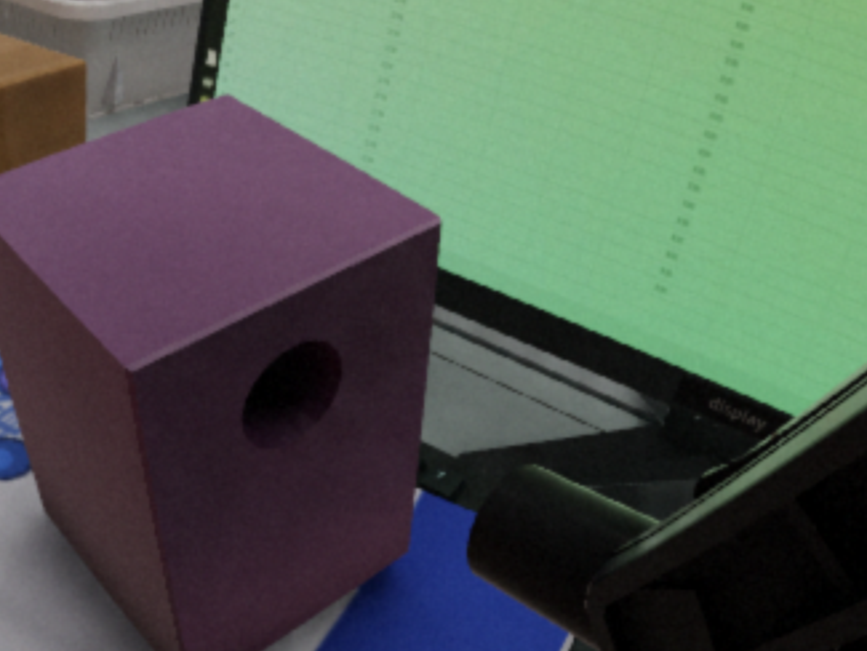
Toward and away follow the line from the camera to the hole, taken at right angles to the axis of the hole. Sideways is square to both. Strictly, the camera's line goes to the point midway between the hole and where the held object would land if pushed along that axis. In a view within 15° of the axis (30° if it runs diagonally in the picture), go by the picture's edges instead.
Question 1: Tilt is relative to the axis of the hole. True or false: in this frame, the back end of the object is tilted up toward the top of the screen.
True
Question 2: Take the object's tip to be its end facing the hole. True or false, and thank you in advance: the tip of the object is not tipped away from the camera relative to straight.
False
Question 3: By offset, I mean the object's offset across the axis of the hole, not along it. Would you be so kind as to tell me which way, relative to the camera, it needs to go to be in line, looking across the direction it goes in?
Away from the camera
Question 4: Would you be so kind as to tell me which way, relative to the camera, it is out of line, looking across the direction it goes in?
Toward the camera
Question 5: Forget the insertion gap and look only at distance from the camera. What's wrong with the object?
Too close to the camera.
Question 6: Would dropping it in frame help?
Yes
